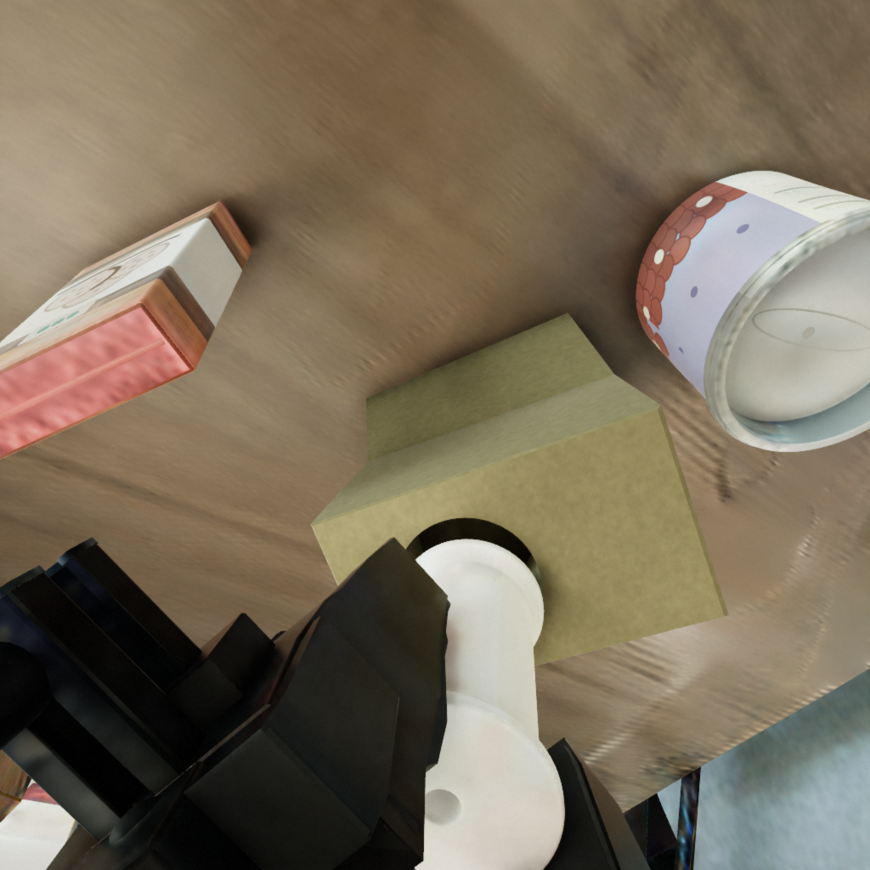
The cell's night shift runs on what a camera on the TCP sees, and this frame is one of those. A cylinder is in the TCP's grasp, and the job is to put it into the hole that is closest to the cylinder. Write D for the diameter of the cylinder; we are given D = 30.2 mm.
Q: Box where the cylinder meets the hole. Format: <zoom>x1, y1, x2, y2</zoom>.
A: <zoom>190, 350, 710, 870</zoom>
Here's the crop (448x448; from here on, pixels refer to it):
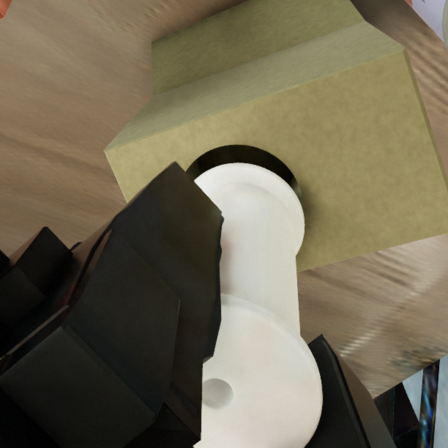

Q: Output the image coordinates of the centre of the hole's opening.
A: [239, 203]

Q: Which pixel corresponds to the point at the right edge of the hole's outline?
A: [301, 214]

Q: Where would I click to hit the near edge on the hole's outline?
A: [247, 145]

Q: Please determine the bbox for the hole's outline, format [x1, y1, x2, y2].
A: [178, 144, 302, 259]

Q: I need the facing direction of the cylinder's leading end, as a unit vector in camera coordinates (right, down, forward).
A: [0.13, -0.22, 0.97]

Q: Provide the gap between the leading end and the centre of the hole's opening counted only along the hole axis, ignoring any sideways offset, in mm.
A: 3.2

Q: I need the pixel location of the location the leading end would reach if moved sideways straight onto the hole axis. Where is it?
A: [238, 209]

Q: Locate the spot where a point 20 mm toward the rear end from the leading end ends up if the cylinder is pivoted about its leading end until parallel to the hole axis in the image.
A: [234, 270]

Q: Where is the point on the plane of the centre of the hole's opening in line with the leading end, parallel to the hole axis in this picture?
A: [241, 214]

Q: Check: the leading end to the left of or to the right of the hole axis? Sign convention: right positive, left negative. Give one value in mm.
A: +1.0

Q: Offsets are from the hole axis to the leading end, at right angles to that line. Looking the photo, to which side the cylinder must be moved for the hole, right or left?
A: Left

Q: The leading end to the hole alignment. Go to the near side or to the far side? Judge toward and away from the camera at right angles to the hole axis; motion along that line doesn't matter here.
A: near side

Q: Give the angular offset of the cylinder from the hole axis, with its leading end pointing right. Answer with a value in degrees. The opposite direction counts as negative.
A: 0
